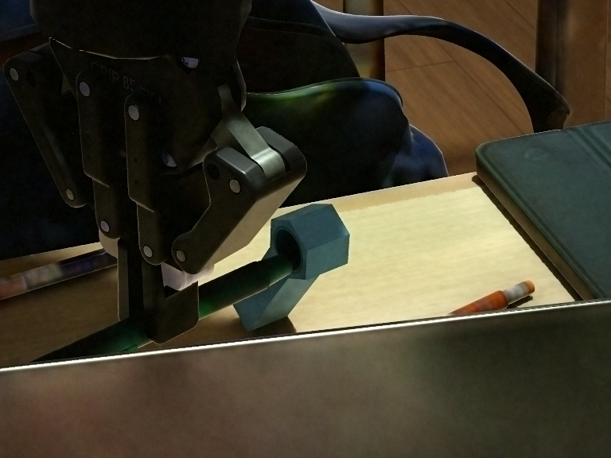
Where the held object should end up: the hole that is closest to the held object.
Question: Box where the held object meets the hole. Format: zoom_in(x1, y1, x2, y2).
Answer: zoom_in(190, 190, 330, 330)
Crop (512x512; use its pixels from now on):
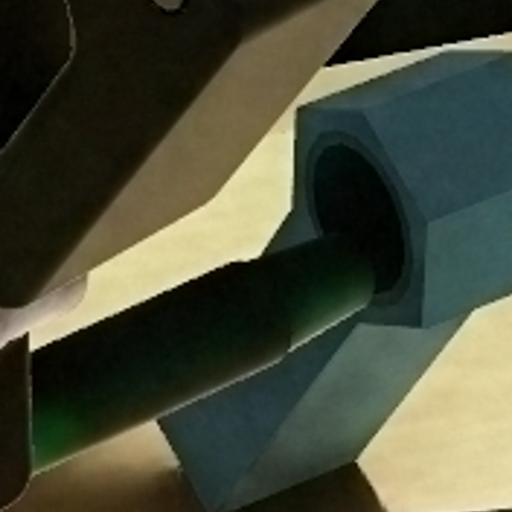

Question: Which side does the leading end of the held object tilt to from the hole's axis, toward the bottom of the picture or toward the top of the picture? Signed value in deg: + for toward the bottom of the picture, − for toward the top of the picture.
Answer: -2

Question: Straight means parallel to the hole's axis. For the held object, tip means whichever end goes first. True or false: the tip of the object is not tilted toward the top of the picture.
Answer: False

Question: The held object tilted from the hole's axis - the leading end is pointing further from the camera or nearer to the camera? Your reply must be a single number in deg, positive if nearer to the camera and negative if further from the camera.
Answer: -9

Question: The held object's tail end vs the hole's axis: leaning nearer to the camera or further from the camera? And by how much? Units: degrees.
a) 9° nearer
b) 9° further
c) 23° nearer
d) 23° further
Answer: a
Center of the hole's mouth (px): (358, 218)
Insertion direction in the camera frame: [0.81, -0.31, 0.50]
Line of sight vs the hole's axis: 61°
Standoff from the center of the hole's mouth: 3.5 mm
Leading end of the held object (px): (346, 270)
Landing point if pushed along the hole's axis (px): (373, 259)
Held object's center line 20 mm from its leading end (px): (211, 331)
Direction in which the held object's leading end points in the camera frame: [0.71, -0.31, 0.63]

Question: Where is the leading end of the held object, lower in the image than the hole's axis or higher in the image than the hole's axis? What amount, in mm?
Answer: Lower, 4.7 mm
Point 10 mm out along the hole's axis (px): (282, 248)
